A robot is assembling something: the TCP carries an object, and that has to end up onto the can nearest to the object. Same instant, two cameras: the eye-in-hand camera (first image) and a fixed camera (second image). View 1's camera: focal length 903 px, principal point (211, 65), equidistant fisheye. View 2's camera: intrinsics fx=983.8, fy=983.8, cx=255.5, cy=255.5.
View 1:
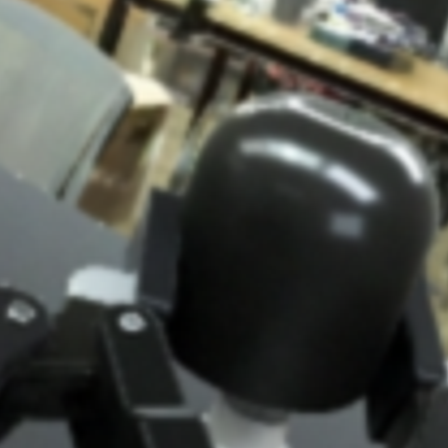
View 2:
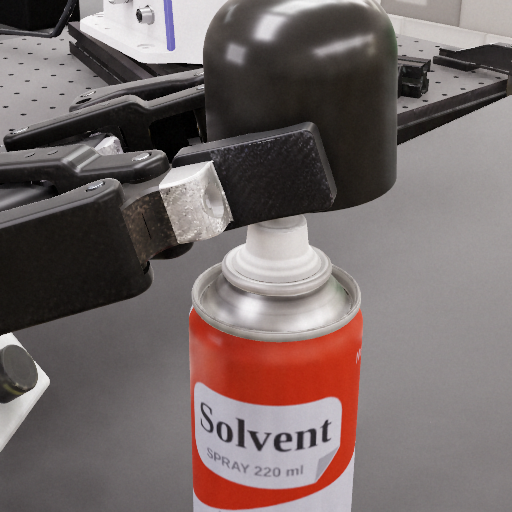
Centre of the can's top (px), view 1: (257, 402)
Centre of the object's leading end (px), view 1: (257, 339)
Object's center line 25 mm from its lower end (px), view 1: (298, 240)
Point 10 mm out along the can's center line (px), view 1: (273, 364)
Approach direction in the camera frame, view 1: [-0.32, 0.93, 0.17]
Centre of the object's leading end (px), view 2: (302, 176)
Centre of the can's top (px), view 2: (277, 218)
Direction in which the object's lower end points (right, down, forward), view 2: [0.04, 0.90, 0.44]
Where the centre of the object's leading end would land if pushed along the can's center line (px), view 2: (301, 215)
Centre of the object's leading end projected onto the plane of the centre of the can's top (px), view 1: (239, 383)
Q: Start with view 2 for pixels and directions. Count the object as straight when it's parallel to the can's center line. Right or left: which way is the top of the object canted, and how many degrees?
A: Left, 3 degrees
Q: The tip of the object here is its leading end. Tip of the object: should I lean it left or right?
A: Left.
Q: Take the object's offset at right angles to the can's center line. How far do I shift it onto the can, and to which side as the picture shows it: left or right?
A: 7 mm to the left
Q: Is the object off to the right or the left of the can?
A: It's off to the right.
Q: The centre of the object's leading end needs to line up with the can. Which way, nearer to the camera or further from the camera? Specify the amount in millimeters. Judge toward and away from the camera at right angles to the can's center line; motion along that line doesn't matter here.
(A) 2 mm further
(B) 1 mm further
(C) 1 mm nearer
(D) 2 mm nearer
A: D
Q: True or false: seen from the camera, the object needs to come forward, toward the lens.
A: True
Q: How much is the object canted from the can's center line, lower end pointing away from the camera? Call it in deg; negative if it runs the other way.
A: -1
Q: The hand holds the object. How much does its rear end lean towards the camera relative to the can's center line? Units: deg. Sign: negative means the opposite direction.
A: -1
